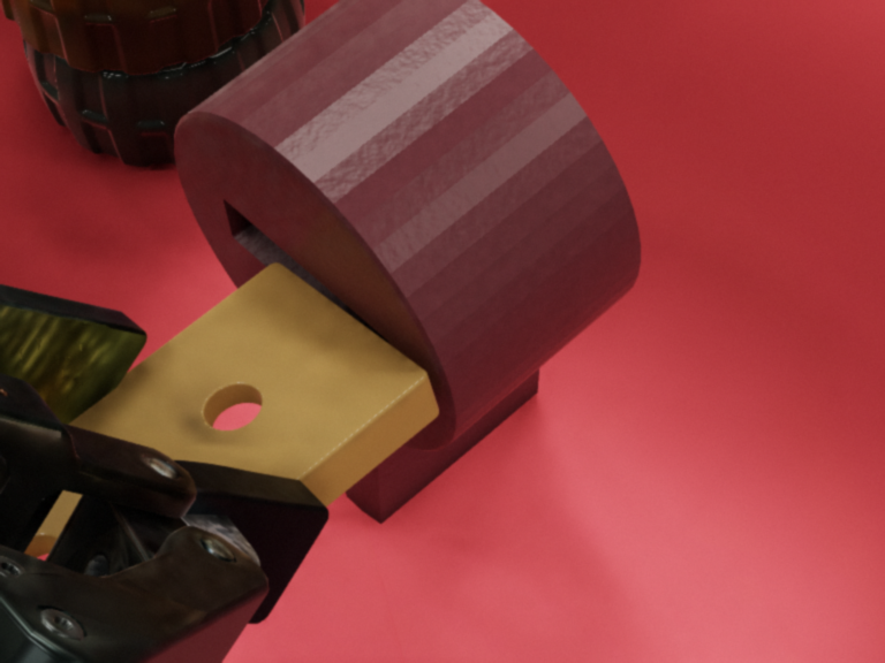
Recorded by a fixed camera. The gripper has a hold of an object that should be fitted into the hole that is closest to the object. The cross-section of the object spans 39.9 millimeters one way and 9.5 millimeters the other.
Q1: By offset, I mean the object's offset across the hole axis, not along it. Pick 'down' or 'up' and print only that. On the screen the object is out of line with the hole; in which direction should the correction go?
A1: up

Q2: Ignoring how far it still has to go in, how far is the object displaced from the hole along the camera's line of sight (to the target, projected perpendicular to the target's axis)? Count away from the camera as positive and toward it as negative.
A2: -10.0 mm

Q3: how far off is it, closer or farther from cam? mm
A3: closer, 10.0 mm
